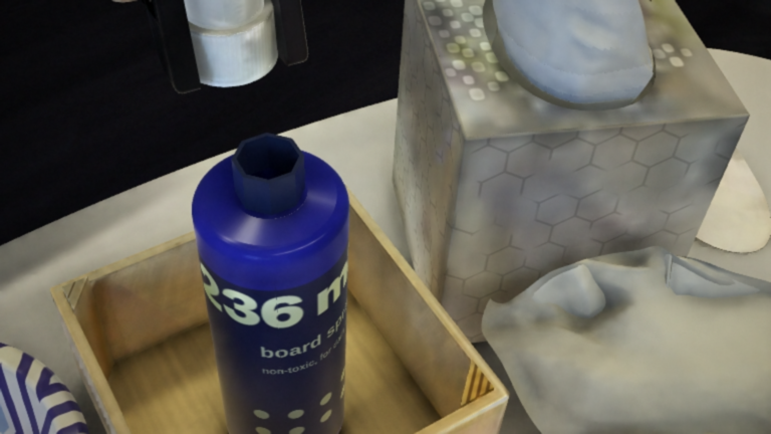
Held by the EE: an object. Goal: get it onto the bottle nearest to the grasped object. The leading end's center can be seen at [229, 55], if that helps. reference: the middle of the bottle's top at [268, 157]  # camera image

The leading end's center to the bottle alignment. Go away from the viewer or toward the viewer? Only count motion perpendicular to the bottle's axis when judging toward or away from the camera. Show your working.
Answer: Leading end at [229, 55], bottle at [268, 157]
Gap along the axis ≈ 33.4 mm
Pushed straight on, it lands at [237, 141]
Its miss has a component of 17.6 px away from the viewer
Scale that way ≈ 2.24 px/mm
Offset = 17.6 / 2.24 = 7.9 mm
Answer: toward

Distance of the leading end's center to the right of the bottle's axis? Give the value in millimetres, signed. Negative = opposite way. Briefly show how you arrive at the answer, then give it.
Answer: Leading end at [229, 55], bottle at [268, 157]
Gap along the axis ≈ 33.4 mm
Pushed straight on, it lands at [237, 141]
Its miss has a component of 29.0 px to the left
Scale that way ≈ 3.26 px/mm
Offset = 29.0 / 3.26 = 8.9 mm
Answer: -8.9
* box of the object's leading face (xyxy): [180, 26, 278, 87]
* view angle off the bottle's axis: 46°
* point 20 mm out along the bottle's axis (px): [264, 107]
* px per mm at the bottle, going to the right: 3.3
